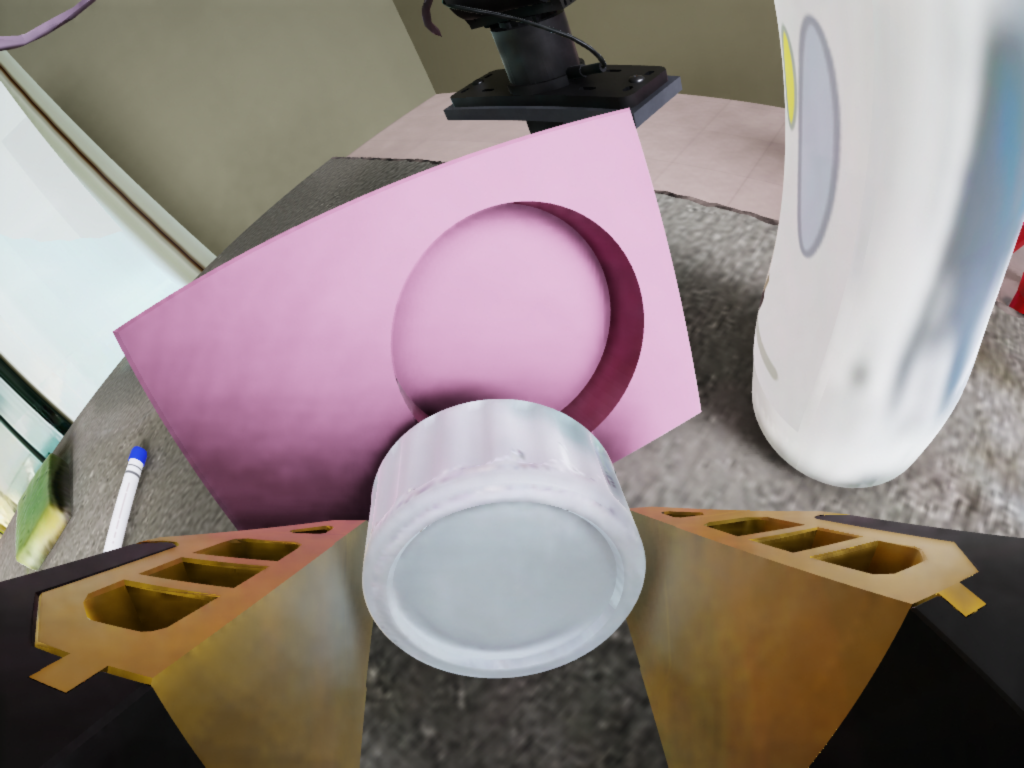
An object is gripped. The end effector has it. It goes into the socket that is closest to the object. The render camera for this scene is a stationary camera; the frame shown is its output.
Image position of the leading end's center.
(496, 512)
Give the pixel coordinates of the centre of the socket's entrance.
(529, 340)
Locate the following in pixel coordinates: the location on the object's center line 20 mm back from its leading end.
(505, 586)
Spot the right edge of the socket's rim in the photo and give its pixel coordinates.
(643, 331)
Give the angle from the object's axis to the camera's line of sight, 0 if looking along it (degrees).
35.3°
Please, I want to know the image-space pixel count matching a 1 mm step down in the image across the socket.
5.3
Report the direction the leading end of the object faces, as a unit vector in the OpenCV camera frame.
[-0.10, -0.34, 0.93]
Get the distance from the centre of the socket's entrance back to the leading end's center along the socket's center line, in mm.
9 mm
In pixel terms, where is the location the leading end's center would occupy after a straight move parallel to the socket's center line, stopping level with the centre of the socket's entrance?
(483, 488)
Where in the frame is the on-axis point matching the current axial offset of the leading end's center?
(548, 352)
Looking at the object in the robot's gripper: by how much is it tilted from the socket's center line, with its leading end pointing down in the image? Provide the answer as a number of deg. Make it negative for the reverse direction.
-0.4
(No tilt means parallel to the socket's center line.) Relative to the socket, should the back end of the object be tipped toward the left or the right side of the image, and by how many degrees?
Toward the right side, 13.6 degrees
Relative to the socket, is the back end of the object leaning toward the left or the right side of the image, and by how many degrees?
Toward the left side, 13.6 degrees
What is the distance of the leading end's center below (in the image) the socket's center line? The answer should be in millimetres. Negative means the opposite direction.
+30
